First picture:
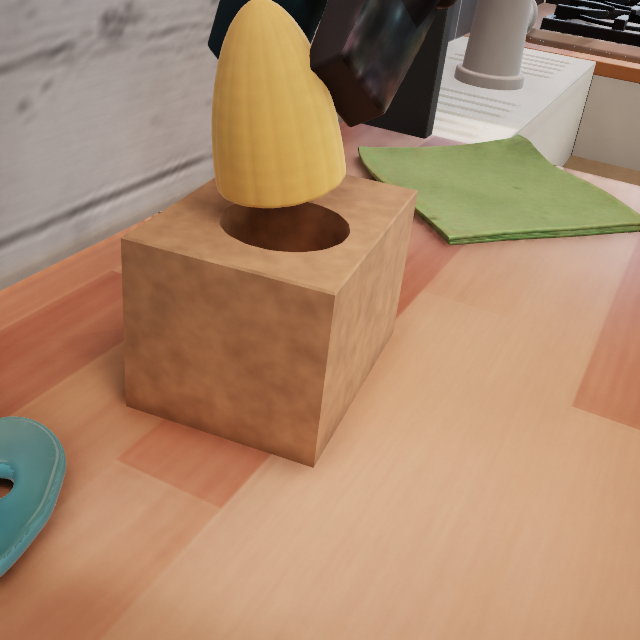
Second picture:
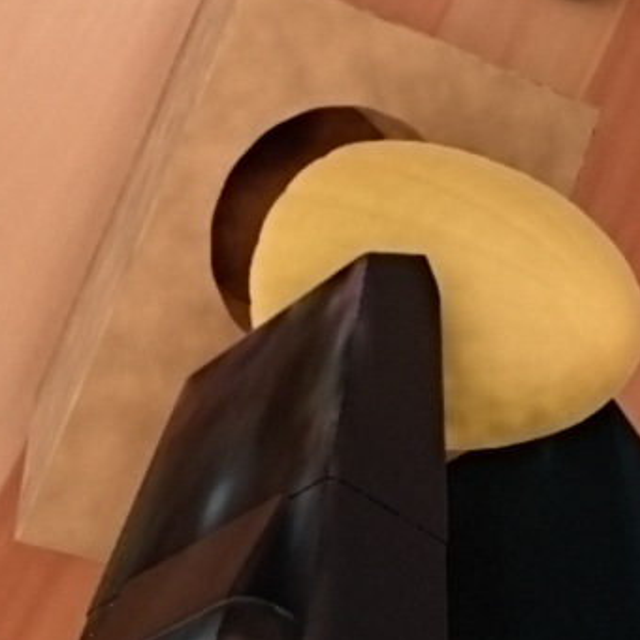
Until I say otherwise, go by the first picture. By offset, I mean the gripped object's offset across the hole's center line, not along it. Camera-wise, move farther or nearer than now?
Nearer
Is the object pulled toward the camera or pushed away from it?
pushed
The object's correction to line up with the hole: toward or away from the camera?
Toward
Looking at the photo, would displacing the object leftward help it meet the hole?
No
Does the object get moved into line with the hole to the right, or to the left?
right
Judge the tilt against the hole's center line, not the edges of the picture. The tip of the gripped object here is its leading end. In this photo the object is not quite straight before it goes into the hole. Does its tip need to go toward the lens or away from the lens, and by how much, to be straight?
Toward the lens, 7°
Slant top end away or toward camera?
away
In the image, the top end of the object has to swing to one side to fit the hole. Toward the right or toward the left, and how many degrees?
Toward the right, 11°
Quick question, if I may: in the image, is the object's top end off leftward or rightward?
It is off 11° leftward.
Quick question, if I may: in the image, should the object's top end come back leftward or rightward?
It should come back 11° rightward.
